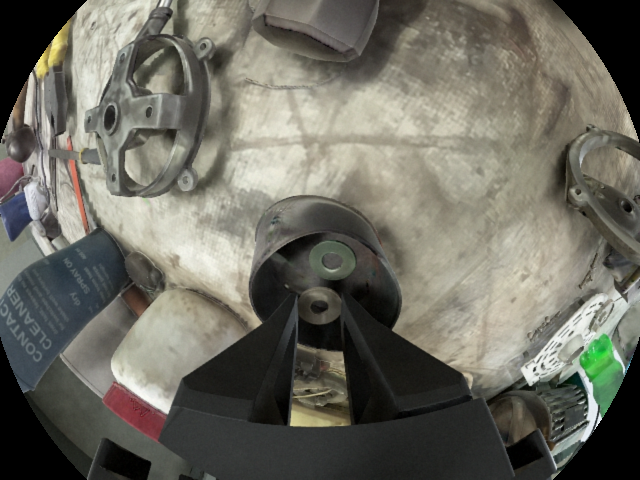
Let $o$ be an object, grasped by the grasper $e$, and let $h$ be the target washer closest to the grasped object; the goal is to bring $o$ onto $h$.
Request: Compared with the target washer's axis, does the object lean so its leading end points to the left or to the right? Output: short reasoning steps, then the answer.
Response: Leading end at (319, 305)
10 mm back along its center line: (319, 318)
If it were straight, that would be at (316, 319)
The difference has a component of 3.1 px to the right
At about 2.1 px/mm, that's 3.1 / 2.1 = 1.5 mm
Its tail end leans asin(1.5 / 10) = 9° that way, so its leading end points to the left
So: Left
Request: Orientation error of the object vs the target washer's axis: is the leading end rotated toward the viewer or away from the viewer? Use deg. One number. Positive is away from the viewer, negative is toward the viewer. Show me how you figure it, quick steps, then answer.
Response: If it were straight, the object would be seen about 46° from end-on
It's seen about 38° from end-on
Its tail end leans 46 - 38 = 8° toward the viewer, so its leading end points away from the viewer
So: 8
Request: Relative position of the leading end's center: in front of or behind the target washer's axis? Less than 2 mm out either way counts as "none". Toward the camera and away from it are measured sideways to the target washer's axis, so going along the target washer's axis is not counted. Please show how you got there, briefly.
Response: Leading end at (319, 305), target washer at (332, 261)
Gap along the axis ≈ 21.4 mm
Pushed straight on, it lands at (324, 279)
Its miss has a component of 18.5 px away from the viewer
Scale that way ≈ 1.4 px/mm
Offset = 18.5 / 1.4 = 13.2 mm
So: Behind
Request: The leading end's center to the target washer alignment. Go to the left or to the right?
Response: Right
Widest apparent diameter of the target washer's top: 48 px
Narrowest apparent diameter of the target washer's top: 39 px
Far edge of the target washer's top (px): (328, 280)
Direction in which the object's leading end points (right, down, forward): [-0.02, -0.37, 0.93]
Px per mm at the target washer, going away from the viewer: 1.5
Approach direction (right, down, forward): [0.15, -0.49, 0.86]
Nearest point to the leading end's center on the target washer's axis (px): (327, 287)
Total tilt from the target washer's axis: 12°
